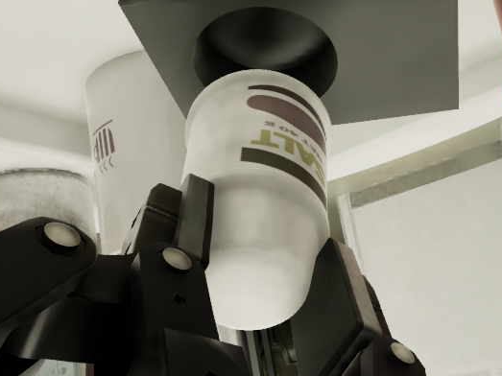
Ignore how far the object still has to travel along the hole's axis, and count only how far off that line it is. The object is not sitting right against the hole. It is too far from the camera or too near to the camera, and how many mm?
Too far from the camera, by 3.7 mm.
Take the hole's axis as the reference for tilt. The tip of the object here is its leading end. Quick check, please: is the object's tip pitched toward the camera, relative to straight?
No
